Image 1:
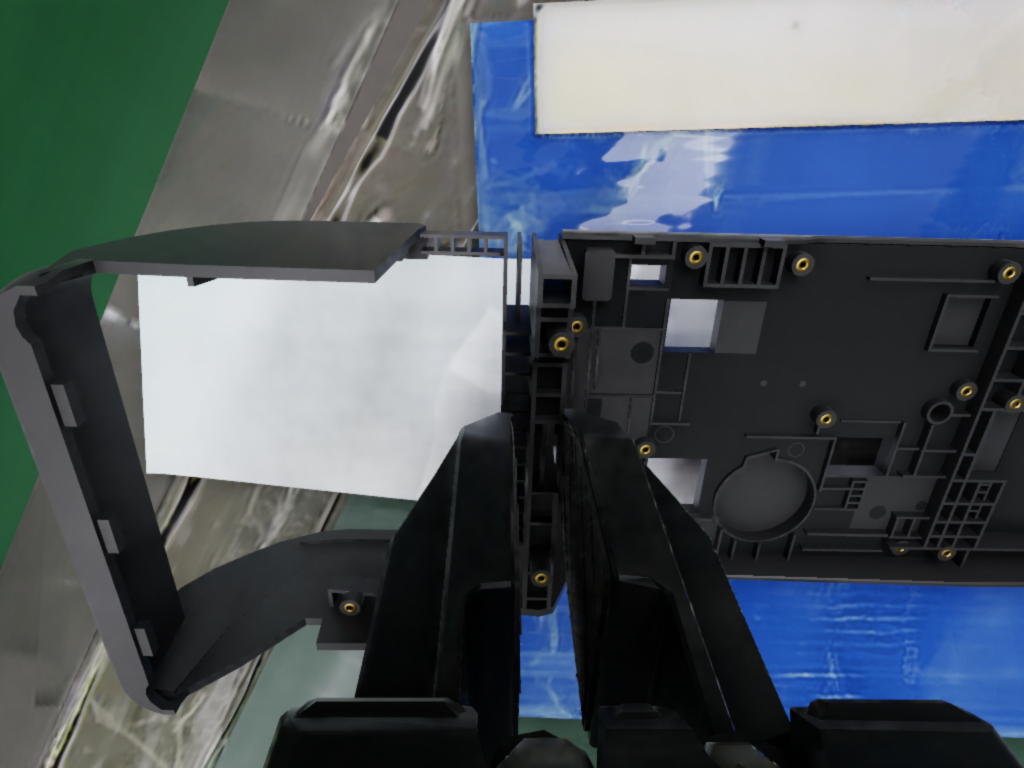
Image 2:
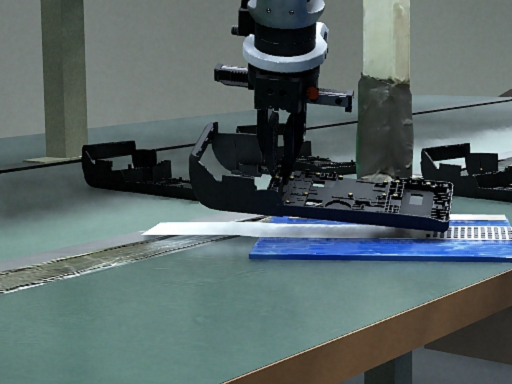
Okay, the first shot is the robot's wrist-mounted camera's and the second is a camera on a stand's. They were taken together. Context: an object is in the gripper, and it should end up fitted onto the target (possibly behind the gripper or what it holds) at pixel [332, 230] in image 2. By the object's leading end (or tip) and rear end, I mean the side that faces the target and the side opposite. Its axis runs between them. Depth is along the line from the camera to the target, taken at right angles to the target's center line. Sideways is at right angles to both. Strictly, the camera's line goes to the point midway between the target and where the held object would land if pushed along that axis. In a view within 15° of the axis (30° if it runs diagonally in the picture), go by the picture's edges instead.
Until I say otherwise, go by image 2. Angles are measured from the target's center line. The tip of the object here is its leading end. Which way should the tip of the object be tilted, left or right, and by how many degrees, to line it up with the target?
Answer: Right, 2.9 degrees
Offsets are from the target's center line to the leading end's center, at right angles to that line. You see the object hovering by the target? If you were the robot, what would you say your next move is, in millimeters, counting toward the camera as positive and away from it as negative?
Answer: -0.9 mm
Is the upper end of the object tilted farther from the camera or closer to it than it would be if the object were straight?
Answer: closer
